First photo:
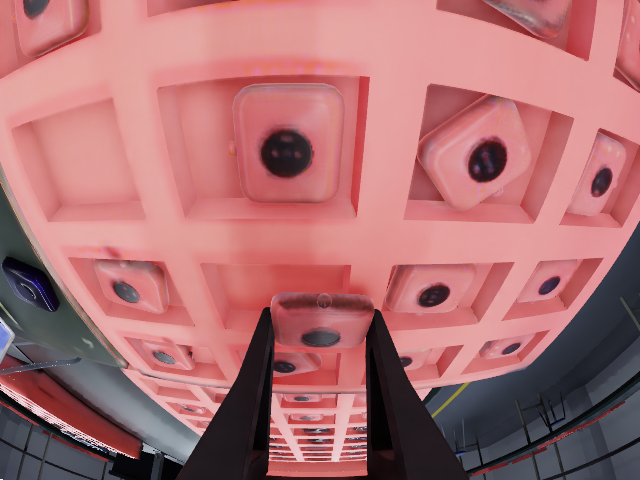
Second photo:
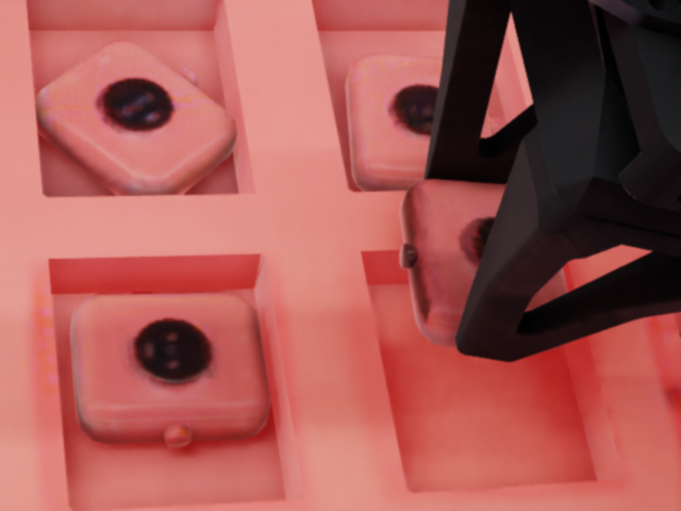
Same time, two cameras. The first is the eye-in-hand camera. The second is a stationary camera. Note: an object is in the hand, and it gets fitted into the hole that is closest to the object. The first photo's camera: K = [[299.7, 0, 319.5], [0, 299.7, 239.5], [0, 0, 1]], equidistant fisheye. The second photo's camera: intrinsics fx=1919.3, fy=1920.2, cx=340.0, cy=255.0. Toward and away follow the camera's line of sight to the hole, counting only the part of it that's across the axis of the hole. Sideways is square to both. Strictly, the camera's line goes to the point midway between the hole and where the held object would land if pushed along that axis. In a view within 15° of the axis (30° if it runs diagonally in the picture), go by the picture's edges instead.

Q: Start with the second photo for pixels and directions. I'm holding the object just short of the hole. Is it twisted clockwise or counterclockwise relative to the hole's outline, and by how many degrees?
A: Clockwise, 3 degrees.

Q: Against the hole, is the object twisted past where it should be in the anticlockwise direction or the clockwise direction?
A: clockwise

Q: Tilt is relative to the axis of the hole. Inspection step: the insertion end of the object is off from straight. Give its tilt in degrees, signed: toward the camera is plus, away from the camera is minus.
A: 2°

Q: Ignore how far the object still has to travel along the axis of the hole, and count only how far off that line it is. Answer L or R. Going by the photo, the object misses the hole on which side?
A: L

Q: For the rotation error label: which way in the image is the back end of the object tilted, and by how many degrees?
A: Right, 4°

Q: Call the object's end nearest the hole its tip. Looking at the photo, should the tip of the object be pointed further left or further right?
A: It should be pointed further right.

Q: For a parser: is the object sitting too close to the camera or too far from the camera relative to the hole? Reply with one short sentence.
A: It is too far from the camera.

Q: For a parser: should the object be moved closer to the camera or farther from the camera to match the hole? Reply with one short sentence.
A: It should be moved closer to the camera.
